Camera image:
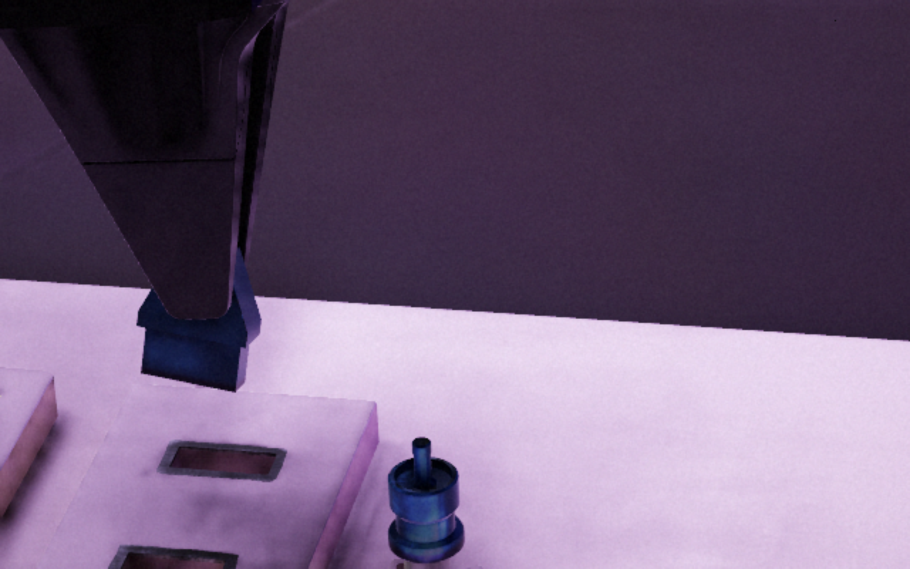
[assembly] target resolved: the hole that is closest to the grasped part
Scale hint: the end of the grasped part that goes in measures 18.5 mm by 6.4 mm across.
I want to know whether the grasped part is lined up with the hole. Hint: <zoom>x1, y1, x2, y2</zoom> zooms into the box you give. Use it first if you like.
<zoom>120, 260, 420, 560</zoom>
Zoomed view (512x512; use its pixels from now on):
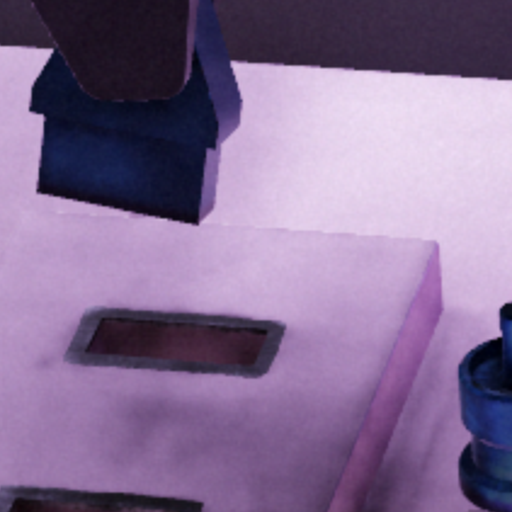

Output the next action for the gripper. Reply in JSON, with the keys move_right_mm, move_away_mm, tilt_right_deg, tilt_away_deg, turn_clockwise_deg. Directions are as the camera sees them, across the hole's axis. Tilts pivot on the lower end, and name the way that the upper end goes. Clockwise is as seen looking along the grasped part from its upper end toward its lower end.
{"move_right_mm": 4.3, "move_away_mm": -0.4, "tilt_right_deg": -11, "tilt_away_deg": -11, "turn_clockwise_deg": -2}

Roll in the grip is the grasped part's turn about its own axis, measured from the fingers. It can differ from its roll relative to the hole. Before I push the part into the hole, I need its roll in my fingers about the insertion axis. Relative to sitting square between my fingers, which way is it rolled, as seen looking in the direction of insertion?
Clockwise

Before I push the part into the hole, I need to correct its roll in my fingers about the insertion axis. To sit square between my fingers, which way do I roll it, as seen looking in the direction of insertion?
Counterclockwise
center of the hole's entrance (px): [177, 341]
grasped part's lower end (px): [125, 200]
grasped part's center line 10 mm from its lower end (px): [135, 114]
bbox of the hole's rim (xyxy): [83, 316, 270, 366]
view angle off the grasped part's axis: 70 degrees
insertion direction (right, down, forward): [0.04, 0.86, 0.50]
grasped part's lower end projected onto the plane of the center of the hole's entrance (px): [138, 342]
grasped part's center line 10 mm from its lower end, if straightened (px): [118, 122]
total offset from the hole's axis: 4 mm
